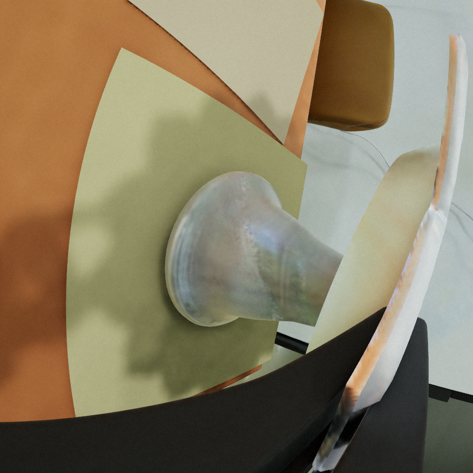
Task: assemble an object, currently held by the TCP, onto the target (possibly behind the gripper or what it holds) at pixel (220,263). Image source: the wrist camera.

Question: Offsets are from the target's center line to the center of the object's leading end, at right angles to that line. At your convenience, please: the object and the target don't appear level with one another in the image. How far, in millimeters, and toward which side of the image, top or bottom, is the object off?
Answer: Toward the top, 13.0 mm

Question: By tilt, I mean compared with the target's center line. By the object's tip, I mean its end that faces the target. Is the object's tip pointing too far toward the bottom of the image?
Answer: No

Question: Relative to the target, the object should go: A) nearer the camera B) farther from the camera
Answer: B
